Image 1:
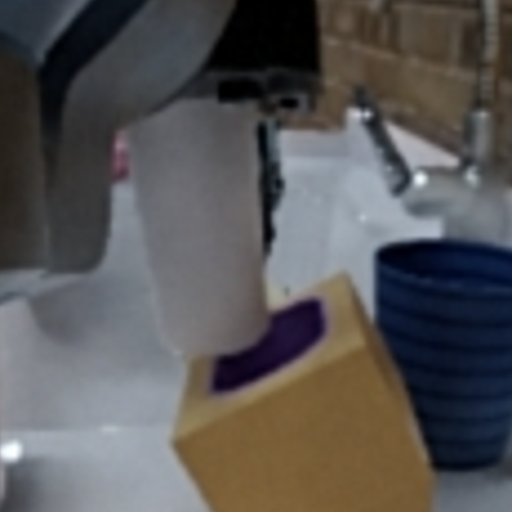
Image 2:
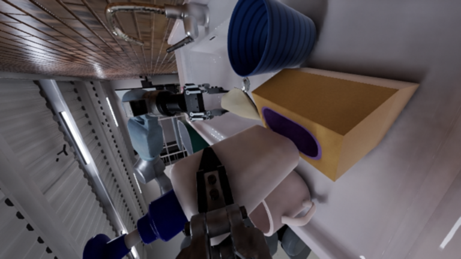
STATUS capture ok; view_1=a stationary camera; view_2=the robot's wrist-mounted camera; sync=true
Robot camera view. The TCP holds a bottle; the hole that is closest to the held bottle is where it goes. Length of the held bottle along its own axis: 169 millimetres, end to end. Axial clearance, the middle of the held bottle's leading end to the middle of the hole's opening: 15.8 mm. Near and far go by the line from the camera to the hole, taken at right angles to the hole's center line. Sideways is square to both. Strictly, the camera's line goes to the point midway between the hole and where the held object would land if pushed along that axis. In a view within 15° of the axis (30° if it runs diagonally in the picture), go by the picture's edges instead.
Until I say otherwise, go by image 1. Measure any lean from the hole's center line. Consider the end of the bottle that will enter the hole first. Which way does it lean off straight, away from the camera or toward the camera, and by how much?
Away from the camera, 15°

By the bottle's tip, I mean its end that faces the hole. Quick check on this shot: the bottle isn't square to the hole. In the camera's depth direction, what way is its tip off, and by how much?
Away from the camera, 15°

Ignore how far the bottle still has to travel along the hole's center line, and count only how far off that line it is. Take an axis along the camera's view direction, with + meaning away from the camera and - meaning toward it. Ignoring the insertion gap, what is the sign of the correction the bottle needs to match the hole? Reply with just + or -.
-

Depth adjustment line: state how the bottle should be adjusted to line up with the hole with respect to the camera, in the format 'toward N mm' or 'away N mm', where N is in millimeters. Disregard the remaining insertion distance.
toward 9.8 mm
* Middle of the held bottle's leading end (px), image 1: [215, 317]
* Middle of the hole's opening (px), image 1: [268, 342]
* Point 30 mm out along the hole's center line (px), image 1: [230, 271]
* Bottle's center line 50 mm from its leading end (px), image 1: [199, 190]
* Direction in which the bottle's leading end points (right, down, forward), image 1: [0.01, 0.85, 0.53]
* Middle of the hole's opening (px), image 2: [286, 131]
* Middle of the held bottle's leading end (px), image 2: [273, 143]
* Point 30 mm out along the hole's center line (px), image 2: [265, 147]
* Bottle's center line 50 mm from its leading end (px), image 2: [241, 164]
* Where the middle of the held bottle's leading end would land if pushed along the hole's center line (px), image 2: [283, 135]
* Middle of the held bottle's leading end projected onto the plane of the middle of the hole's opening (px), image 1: [235, 353]

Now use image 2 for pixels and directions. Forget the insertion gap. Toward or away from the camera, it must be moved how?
Toward the camera

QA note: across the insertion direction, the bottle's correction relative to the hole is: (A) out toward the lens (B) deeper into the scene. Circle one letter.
A

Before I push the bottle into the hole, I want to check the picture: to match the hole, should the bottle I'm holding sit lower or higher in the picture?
higher
